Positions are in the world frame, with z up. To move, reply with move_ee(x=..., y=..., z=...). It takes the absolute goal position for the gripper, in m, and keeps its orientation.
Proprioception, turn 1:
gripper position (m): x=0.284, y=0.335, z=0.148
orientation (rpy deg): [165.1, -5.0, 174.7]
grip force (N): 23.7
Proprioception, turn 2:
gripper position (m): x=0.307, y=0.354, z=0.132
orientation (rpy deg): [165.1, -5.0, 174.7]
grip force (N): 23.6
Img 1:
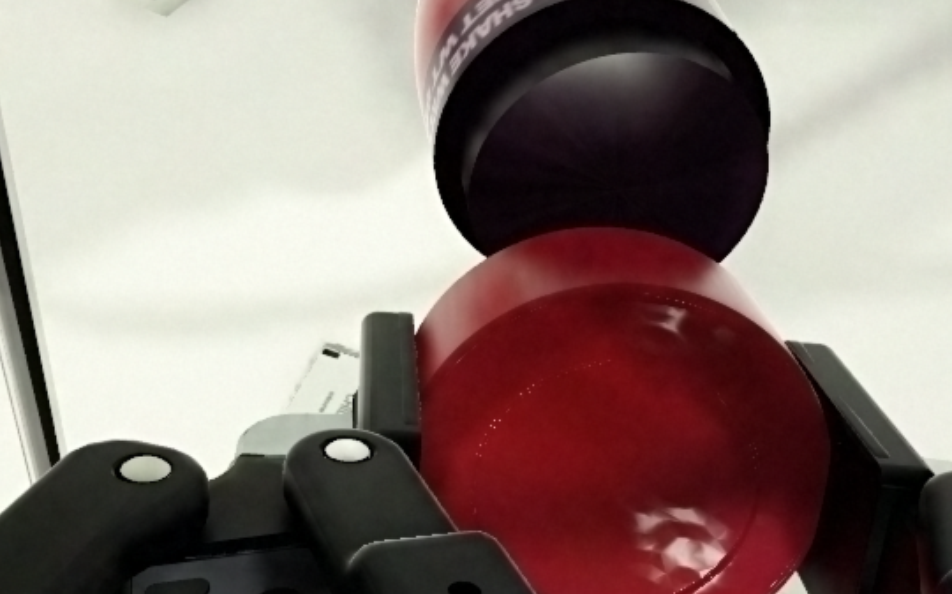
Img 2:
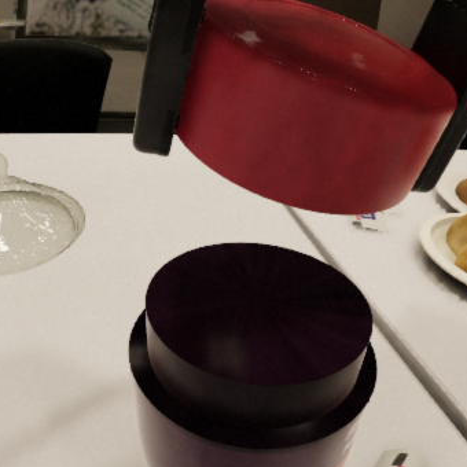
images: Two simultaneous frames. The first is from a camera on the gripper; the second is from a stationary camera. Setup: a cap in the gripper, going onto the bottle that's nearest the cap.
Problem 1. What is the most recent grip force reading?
23.6 N
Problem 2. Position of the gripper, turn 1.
x=0.284, y=0.335, z=0.148
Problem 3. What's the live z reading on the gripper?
0.132 m
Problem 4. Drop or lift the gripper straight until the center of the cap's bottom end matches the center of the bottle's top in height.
move_ee(x=0.307, y=0.354, z=0.104)
